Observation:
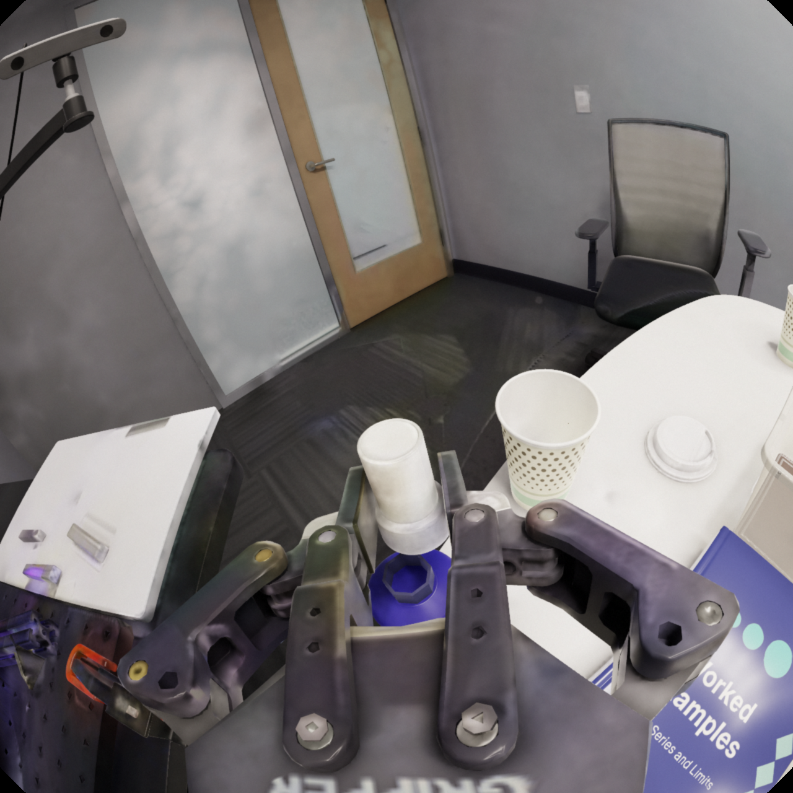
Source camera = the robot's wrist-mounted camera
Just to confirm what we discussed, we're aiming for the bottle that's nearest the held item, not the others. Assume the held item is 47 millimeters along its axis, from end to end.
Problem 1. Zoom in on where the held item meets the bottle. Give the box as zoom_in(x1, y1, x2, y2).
zoom_in(280, 370, 540, 630)
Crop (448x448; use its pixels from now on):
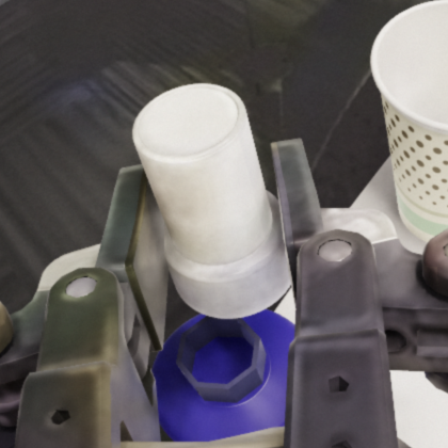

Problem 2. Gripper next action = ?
Swing the held item's tail end 4° towards the camera, pivoting on its lower end. Move the held item 12 mm left and 3 mm towards the camera. Then slide it straight on.

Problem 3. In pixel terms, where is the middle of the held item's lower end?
(235, 267)

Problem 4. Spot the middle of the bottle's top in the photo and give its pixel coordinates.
(217, 350)

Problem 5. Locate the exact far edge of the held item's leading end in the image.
(215, 224)

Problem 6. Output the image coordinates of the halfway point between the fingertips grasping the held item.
(218, 188)

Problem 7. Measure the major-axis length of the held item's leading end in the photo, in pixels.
125 px

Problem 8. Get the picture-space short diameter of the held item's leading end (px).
97 px

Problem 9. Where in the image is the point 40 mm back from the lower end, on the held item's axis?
(196, 145)

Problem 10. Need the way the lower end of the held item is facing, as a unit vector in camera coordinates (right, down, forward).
[0.22, 0.81, 0.55]

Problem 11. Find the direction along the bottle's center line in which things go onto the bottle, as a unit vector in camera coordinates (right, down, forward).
[0.22, 0.76, 0.62]

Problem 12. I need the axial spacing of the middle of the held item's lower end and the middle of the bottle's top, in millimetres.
31 mm

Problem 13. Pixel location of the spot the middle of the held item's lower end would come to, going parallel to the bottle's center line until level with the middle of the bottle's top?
(255, 323)
